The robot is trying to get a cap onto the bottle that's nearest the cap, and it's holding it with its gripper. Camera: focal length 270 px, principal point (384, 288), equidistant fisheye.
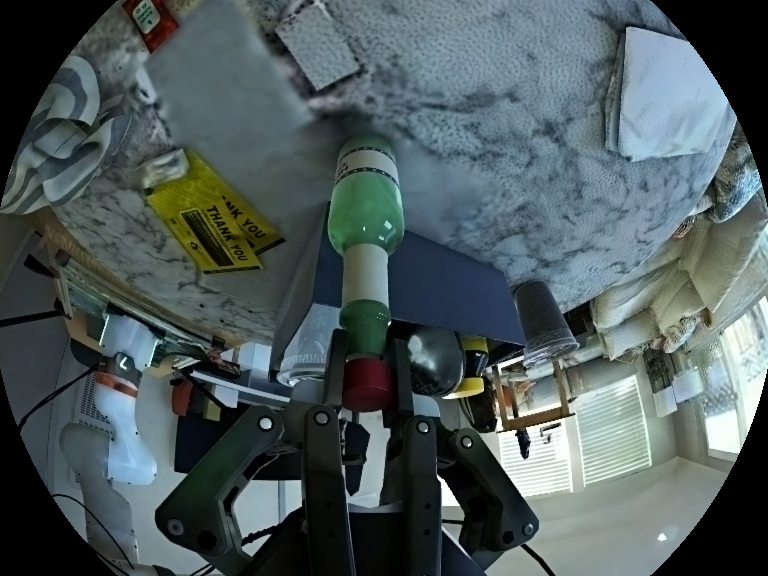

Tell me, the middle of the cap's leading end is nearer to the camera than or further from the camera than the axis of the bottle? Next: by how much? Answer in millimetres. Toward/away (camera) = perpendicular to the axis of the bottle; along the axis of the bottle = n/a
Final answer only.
0 mm

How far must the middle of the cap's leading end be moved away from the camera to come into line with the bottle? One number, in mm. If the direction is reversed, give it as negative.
0

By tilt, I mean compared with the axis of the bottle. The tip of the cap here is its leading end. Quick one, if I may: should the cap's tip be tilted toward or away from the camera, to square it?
Toward

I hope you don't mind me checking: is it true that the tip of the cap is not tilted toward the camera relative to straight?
Yes
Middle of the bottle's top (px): (365, 358)
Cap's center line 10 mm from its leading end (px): (364, 391)
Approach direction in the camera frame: [-0.04, -0.84, 0.54]
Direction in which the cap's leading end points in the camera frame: [-0.05, -0.60, 0.80]
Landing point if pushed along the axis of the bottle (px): (364, 358)
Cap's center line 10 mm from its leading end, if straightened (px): (365, 394)
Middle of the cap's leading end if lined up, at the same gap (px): (365, 372)
